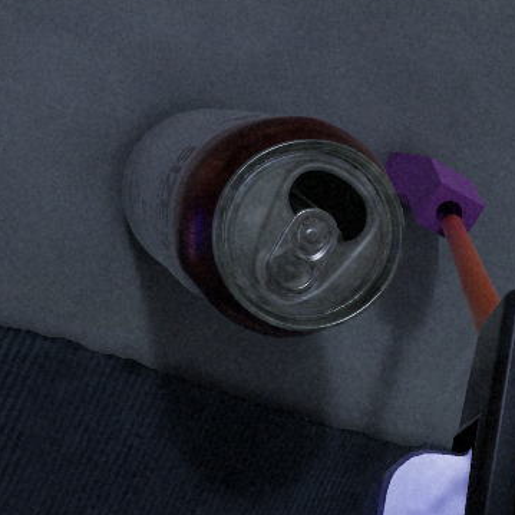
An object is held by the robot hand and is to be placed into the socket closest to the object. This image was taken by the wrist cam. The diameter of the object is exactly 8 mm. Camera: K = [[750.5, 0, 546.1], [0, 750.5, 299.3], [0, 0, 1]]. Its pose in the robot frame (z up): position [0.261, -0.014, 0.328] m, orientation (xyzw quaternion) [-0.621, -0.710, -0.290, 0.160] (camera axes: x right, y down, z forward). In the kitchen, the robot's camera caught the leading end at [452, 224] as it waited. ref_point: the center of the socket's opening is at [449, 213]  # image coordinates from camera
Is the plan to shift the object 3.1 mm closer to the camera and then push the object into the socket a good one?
Not yet. Tilt the object's rear end 13° farther from the camera, pivoting on its leading end. Then make that move, and push it straight in.
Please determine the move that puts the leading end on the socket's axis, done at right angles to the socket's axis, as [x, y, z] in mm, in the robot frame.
[-2.7, -1.5, 0.4]
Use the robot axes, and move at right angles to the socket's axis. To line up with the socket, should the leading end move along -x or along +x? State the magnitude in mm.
2.7 mm -x
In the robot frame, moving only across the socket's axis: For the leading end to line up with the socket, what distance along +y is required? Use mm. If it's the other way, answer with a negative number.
-1.5
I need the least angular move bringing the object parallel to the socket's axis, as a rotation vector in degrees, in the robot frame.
[-7, 10, 5]
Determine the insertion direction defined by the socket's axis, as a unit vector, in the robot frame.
[-0.29, 0.28, -0.91]
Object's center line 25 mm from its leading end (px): [456, 236]
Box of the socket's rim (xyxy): [435, 200, 462, 226]
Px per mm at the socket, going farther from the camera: 2.4
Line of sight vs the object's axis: 11°
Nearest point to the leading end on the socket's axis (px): [450, 217]
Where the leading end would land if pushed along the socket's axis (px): [450, 220]
